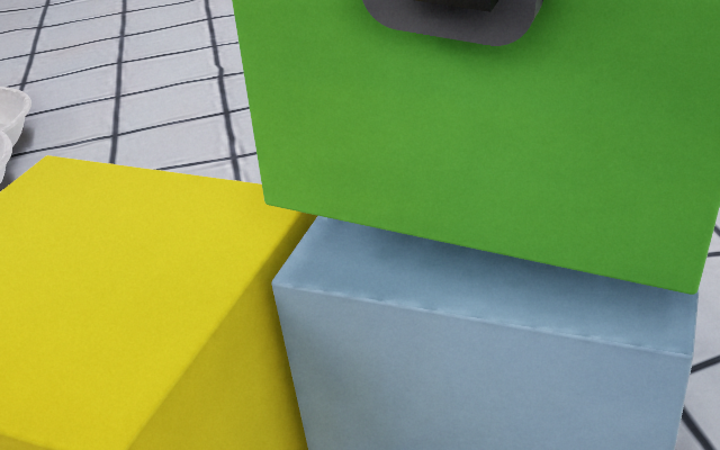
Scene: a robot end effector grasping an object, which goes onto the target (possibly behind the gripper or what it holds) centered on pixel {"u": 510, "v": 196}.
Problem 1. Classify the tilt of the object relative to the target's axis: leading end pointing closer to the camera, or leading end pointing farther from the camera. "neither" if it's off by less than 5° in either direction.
neither
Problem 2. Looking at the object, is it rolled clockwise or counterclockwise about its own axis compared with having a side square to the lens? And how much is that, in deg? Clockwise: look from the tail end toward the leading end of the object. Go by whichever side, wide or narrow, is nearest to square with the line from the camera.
clockwise, 12.0°
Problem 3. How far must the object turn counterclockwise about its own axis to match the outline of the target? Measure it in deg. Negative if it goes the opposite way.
1.4
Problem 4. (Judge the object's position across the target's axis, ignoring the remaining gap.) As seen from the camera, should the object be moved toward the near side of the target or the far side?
near
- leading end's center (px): (515, 135)
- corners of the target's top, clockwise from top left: (397, 97), (714, 125), (695, 359), (267, 281)
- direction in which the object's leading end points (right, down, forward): [0.06, 0.79, 0.60]
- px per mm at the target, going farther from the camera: 2.9
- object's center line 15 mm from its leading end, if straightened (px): (516, 61)
